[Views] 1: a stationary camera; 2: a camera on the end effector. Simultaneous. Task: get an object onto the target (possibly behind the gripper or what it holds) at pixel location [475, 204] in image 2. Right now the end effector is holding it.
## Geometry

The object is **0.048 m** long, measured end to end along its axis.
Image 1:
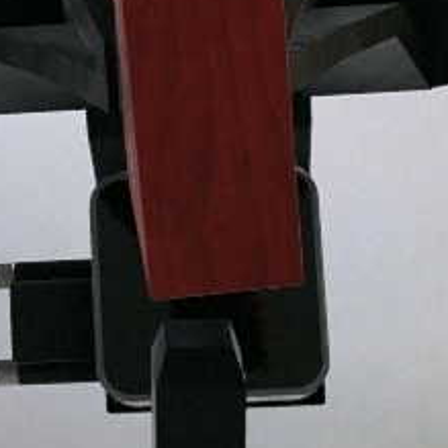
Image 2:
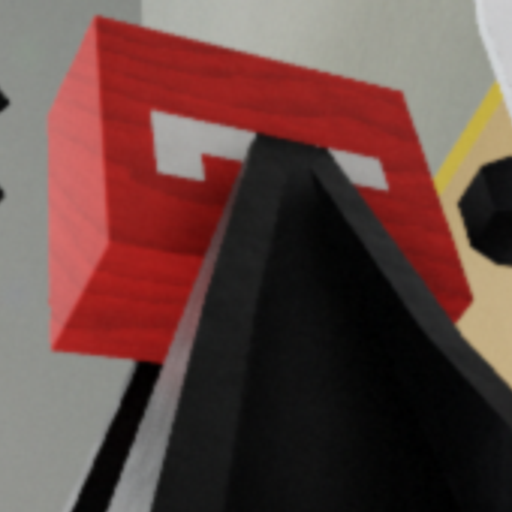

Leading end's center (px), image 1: [210, 233]
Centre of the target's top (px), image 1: [197, 333]
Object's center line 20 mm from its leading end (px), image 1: [198, 91]
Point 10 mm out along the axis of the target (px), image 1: [197, 263]
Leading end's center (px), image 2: [404, 231]
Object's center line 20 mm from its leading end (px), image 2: [278, 208]
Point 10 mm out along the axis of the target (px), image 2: [415, 196]
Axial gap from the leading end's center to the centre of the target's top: 12.1 mm
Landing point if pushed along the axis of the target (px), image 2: [477, 240]
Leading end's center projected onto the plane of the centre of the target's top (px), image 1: [210, 316]

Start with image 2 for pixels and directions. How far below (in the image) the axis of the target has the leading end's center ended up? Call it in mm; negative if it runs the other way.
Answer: 5.2

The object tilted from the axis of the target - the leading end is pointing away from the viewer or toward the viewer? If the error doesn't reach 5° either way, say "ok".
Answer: ok

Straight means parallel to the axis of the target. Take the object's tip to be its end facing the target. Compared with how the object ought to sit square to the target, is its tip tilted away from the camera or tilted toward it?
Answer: Away from the camera

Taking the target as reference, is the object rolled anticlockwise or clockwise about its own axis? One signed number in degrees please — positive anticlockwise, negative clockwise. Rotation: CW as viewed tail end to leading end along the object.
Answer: 7

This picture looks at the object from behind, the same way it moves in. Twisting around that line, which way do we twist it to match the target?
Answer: Clockwise.

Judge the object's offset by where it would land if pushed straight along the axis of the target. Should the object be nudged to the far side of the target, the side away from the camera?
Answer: Yes

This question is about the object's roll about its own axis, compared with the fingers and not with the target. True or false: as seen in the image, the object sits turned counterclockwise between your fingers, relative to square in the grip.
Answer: True

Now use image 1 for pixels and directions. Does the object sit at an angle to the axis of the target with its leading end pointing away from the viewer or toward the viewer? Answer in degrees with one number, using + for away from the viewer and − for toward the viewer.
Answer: 0

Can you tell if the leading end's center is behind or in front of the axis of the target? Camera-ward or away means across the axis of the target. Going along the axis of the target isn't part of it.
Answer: Behind

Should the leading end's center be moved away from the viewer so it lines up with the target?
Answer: No
